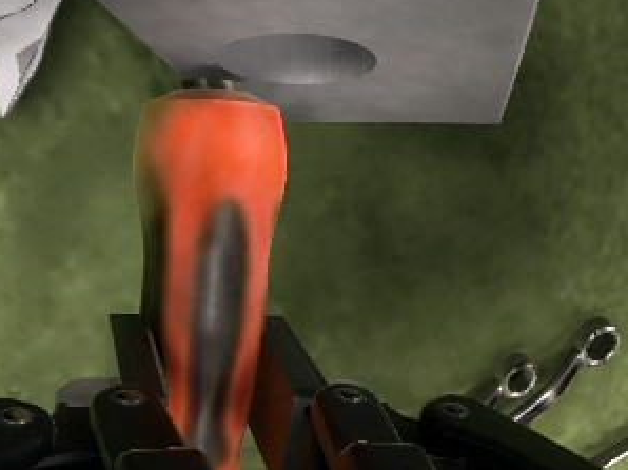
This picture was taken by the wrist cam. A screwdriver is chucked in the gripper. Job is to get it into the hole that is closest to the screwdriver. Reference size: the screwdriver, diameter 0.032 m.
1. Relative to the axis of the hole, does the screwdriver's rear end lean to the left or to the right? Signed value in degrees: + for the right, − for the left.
0
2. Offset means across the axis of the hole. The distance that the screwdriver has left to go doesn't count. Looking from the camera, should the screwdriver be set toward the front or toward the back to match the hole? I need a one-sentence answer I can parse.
It should be set toward the front.
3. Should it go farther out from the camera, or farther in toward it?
Farther in toward the camera, 3.6 mm.
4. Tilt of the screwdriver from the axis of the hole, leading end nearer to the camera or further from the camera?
nearer
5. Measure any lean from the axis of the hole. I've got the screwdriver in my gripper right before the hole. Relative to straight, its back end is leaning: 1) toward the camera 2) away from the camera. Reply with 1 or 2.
2
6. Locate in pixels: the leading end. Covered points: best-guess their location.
(212, 83)
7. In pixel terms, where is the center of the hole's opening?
(296, 61)
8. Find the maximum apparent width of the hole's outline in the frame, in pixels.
161 px
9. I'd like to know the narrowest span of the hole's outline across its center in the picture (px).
51 px
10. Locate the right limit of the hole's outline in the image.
(375, 65)
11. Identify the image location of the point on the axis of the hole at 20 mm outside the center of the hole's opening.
(295, 156)
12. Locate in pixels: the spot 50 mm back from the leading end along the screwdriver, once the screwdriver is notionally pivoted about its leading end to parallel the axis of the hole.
(201, 324)
